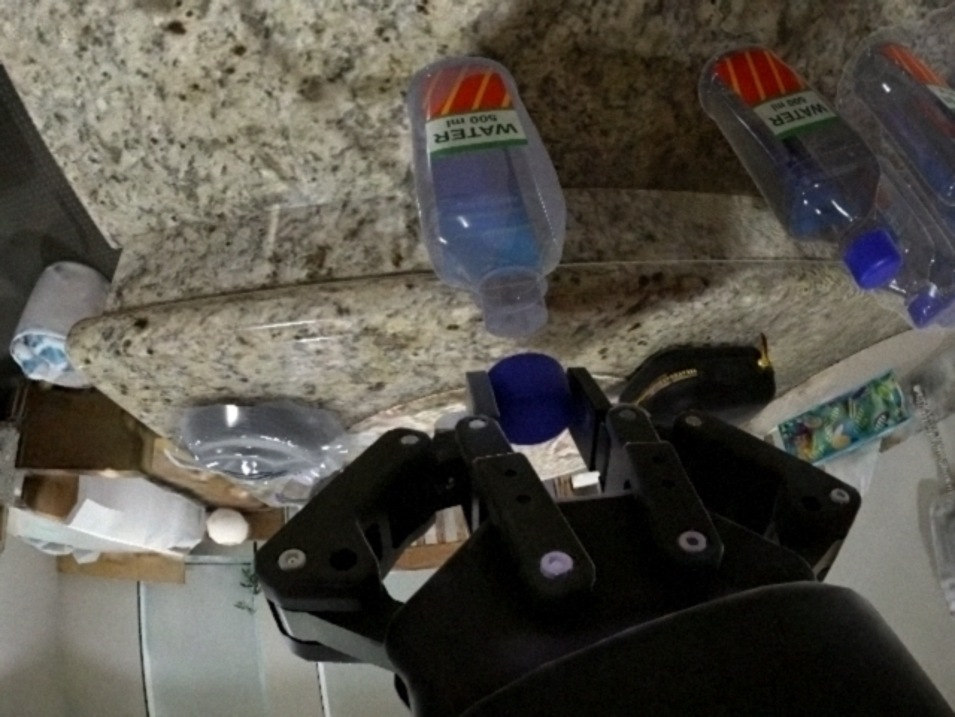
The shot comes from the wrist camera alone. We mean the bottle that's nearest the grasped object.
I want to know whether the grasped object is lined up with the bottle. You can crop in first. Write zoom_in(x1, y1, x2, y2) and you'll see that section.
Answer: zoom_in(400, 250, 630, 480)
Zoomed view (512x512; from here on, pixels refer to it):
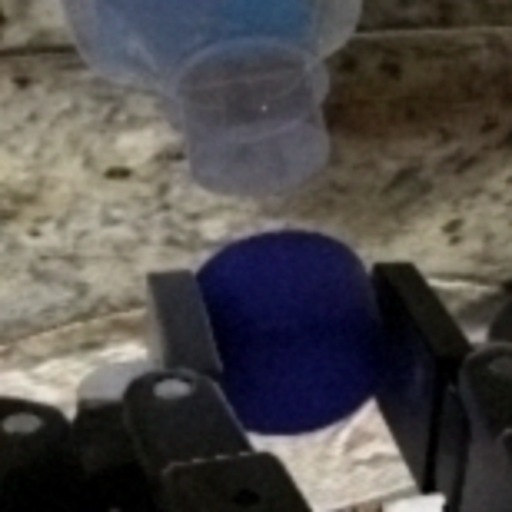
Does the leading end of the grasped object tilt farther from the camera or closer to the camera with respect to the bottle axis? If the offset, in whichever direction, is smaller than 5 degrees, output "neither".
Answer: farther
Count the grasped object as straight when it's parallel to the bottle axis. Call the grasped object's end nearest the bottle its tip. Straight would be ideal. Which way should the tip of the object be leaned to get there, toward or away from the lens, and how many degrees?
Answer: Toward the lens, 21°
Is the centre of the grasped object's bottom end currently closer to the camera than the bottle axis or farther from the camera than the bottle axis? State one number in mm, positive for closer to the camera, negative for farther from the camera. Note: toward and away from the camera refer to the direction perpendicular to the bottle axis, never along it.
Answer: 2.6
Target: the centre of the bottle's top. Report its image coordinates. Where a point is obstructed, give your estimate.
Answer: [260, 160]
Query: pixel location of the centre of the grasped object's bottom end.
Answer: [277, 299]
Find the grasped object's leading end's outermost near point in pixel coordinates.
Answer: [261, 230]
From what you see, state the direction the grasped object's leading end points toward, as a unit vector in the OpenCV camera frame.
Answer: [-0.08, -0.66, 0.75]
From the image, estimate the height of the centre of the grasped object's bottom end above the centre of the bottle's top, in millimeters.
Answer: 28.1 mm
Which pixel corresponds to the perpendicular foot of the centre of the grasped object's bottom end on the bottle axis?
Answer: [291, 303]
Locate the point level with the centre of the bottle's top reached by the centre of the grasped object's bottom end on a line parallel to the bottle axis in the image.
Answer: [246, 155]
